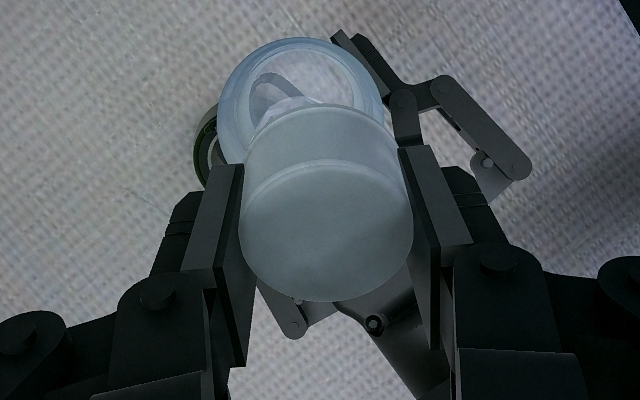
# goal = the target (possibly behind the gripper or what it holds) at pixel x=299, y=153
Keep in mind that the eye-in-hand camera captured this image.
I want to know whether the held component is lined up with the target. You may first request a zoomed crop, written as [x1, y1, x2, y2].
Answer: [160, 20, 440, 300]
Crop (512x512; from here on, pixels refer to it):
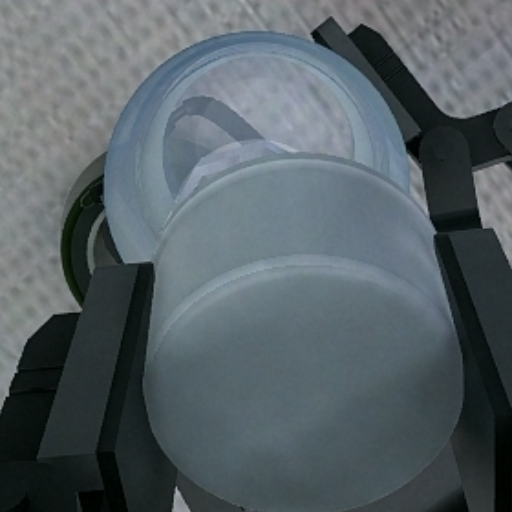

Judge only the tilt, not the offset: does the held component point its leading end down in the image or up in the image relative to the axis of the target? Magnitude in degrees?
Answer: up, 20°
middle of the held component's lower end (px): [297, 287]
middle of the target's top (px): [255, 243]
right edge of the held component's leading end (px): [445, 286]
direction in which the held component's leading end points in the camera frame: [-0.03, -0.56, 0.83]
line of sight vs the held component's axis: 32°
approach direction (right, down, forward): [-0.02, -0.24, 0.97]
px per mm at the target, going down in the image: 6.9

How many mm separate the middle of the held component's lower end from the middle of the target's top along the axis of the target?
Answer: Unclear when looking along the axis: probably 17 to 34 mm. A look from the side would help.
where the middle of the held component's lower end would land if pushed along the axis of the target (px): [291, 243]
